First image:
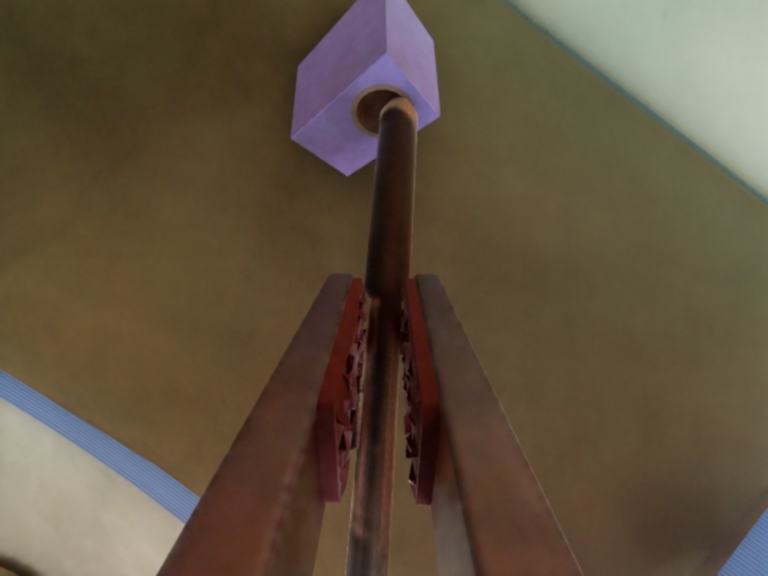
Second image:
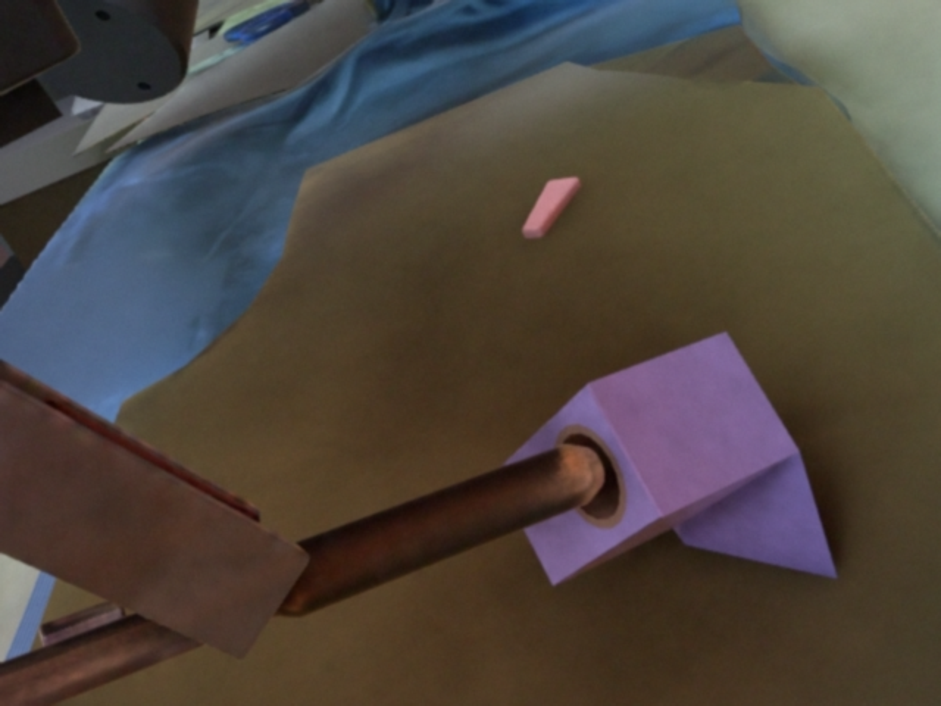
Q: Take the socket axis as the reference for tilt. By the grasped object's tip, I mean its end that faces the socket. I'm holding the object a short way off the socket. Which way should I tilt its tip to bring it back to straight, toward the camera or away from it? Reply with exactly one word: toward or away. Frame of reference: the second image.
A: away
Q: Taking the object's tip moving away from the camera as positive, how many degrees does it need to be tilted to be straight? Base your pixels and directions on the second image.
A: 4°
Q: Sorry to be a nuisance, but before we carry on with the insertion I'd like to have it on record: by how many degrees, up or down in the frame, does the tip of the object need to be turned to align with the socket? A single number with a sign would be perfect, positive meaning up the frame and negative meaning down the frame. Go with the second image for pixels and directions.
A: +2°
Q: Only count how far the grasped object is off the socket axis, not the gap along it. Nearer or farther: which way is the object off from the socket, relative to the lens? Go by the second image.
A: Nearer
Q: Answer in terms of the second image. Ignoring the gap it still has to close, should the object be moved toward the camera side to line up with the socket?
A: No
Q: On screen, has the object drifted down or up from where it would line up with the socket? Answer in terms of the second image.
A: Up
